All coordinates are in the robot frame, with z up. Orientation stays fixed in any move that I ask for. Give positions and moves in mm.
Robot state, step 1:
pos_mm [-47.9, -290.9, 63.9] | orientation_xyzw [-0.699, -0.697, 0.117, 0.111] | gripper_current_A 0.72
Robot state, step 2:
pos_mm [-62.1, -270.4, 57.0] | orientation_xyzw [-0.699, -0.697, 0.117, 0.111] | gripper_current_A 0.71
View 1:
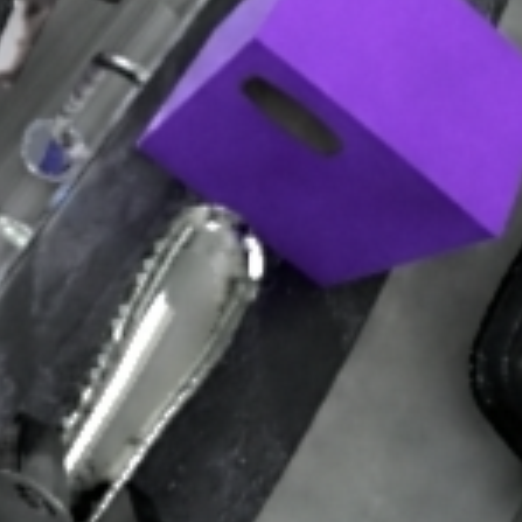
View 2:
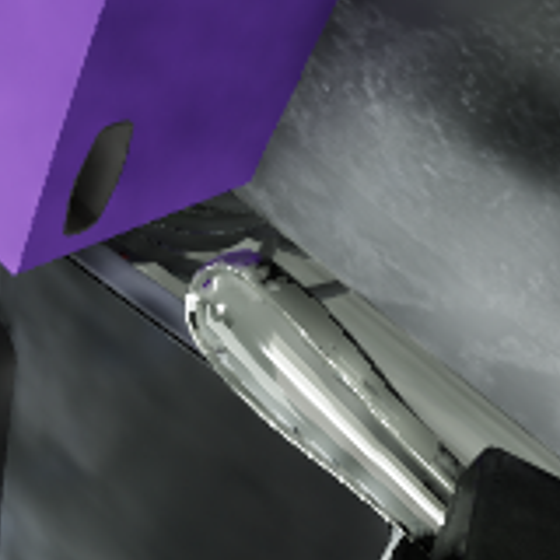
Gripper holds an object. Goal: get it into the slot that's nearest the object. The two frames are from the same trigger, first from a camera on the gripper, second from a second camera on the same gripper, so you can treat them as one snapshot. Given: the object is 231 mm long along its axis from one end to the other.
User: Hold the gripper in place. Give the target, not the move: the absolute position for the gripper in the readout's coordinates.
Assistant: [-62.1, -270.4, 57.0]

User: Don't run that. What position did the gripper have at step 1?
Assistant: [-47.9, -290.9, 63.9]
